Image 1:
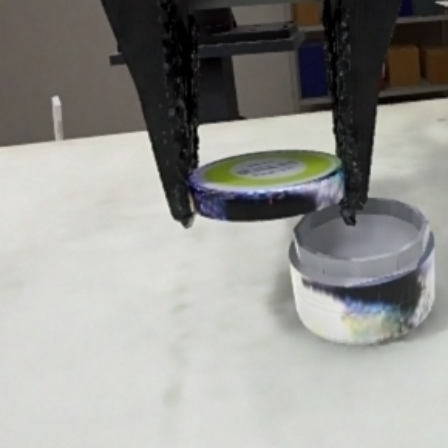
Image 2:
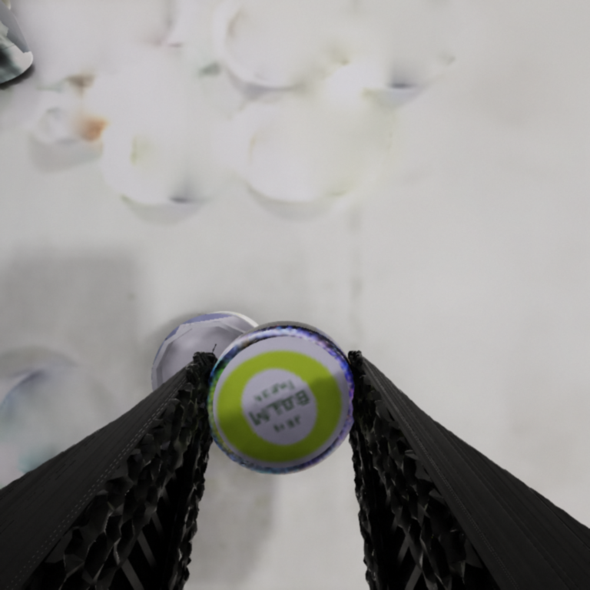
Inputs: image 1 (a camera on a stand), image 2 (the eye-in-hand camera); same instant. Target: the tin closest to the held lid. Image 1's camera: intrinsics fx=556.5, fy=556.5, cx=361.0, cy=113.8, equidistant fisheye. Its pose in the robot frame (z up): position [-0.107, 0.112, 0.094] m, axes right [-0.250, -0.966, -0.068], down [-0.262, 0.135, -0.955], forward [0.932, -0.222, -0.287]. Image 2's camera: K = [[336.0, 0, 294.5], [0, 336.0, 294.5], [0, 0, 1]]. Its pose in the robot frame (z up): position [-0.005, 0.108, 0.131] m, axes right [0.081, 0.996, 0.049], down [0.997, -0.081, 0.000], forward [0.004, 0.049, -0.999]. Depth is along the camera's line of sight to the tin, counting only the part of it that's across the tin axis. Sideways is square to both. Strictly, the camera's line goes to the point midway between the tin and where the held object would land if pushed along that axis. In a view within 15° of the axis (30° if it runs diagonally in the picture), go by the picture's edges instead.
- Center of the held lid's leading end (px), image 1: (269, 194)
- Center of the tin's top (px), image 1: (360, 225)
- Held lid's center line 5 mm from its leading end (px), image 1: (267, 175)
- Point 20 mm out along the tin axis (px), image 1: (355, 154)
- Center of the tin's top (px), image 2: (208, 378)
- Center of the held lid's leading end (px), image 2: (281, 393)
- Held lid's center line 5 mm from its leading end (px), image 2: (281, 401)
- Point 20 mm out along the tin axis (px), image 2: (192, 398)
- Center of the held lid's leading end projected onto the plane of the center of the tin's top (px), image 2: (281, 382)
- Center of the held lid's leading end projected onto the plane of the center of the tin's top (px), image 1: (274, 233)
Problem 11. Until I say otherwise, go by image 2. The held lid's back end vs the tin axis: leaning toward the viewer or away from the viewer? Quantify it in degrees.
Away, 7.0°
